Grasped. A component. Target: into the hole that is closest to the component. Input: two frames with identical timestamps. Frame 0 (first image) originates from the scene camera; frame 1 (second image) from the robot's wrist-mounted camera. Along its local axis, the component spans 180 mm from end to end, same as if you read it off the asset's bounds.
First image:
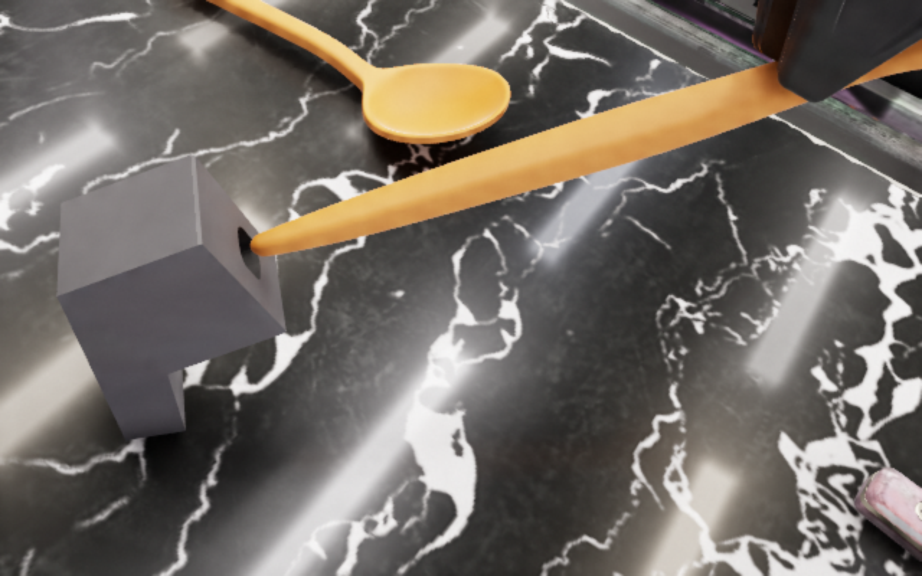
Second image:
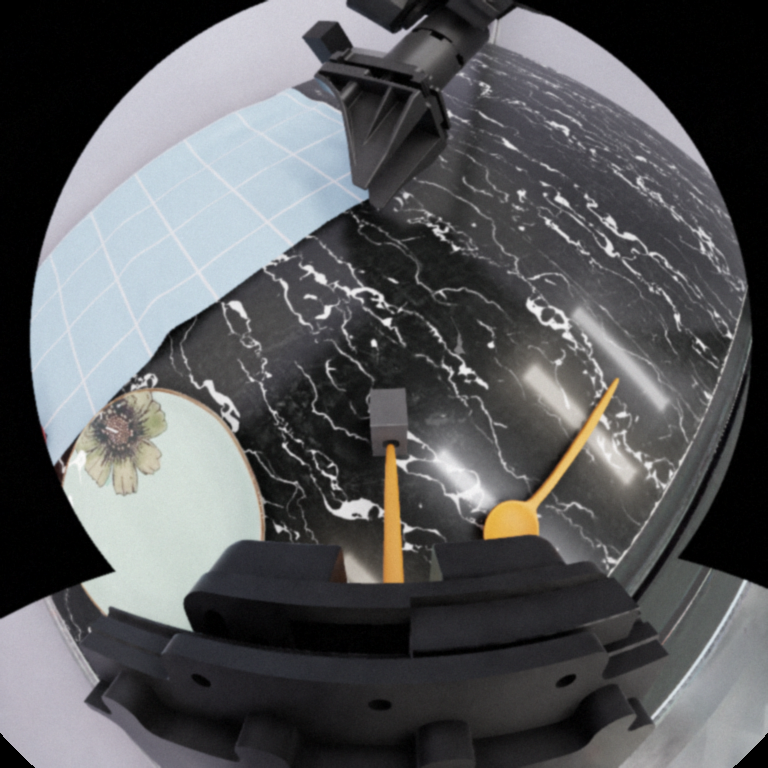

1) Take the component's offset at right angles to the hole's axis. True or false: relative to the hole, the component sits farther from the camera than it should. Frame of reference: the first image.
False
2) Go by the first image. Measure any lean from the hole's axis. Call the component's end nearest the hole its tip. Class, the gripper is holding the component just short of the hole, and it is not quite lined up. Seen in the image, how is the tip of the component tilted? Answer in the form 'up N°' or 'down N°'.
up 3°
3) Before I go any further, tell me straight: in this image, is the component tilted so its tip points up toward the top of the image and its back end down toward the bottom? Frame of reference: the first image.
Yes
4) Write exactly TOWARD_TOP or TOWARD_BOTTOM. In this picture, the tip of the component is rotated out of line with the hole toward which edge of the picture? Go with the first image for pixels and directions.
TOWARD_TOP
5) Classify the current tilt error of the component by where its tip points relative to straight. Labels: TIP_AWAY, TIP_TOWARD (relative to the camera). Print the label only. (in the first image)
TIP_TOWARD
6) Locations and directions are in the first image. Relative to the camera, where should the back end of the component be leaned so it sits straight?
Toward the camera
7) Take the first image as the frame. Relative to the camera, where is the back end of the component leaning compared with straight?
Away from the camera
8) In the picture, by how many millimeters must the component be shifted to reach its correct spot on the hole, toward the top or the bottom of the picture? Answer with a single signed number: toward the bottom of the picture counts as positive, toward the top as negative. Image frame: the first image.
+0.8 mm
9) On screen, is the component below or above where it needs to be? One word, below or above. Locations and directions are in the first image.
above
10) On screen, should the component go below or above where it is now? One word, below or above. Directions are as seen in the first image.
below
